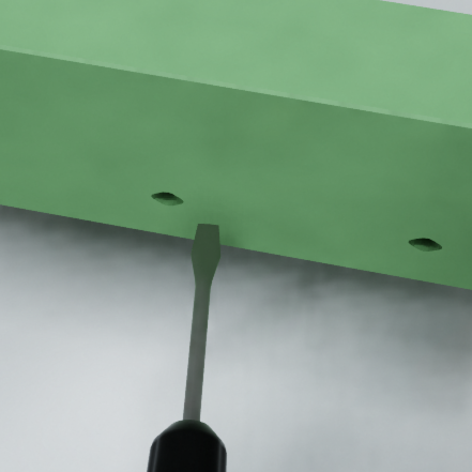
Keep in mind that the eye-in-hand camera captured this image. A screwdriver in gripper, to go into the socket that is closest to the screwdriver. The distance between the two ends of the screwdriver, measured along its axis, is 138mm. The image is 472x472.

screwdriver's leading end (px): (208, 224)
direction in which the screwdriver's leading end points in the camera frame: [0.02, -0.71, 0.71]
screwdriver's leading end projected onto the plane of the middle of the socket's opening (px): (216, 198)
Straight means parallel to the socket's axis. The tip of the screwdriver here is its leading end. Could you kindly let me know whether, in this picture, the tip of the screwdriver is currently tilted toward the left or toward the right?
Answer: The tip is tilted toward the left.
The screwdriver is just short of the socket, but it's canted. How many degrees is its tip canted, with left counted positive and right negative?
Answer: +8.9°
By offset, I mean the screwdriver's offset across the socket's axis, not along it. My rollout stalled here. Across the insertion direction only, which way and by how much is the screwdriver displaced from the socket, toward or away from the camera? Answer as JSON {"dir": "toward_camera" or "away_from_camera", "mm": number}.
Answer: {"dir": "toward_camera", "mm": 4.6}
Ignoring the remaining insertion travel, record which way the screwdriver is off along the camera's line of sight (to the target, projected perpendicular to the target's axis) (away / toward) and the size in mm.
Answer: Toward, 4.6 mm
